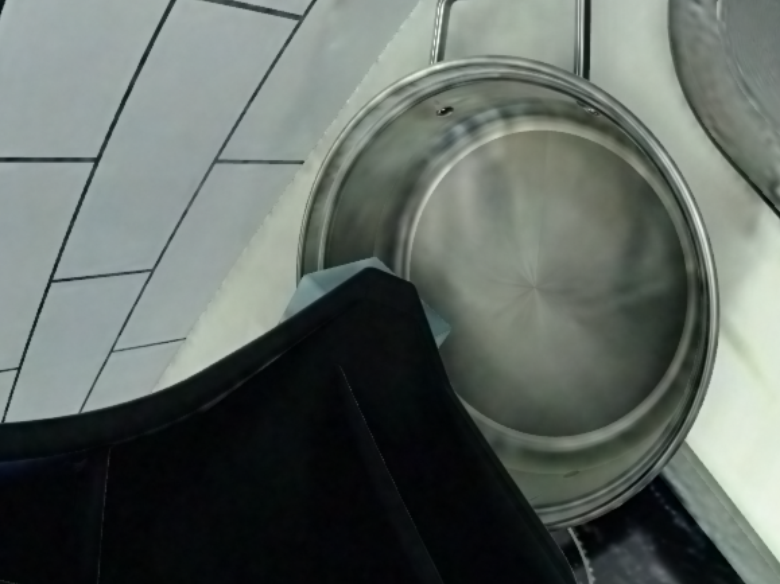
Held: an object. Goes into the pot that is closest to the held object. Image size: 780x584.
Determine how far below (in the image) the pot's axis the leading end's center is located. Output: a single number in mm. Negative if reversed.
+0.3
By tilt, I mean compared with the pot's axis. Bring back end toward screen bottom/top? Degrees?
Toward screen top, 5°
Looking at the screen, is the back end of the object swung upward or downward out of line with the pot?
downward
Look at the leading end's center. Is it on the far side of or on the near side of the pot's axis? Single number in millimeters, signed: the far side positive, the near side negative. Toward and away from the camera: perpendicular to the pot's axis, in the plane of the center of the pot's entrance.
+20.4
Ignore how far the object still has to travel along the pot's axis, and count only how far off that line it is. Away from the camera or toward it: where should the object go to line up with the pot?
Toward it
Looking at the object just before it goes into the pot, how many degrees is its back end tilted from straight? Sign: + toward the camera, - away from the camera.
+2°
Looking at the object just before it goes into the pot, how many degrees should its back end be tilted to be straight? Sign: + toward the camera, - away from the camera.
-2°
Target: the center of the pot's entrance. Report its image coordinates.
(468, 305)
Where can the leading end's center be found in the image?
(387, 330)
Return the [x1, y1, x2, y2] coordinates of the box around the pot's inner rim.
[302, 64, 705, 525]
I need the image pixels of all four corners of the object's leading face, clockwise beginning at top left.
(375, 253), (454, 328), (400, 403), (329, 332)
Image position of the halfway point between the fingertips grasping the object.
(346, 314)
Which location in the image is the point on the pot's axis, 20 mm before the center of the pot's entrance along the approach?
(408, 323)
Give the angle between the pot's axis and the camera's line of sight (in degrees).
34
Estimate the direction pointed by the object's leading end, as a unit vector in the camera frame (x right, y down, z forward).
[0.56, -0.10, 0.82]
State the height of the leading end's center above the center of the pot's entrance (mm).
2.3
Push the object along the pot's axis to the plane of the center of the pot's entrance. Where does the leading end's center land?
(394, 328)
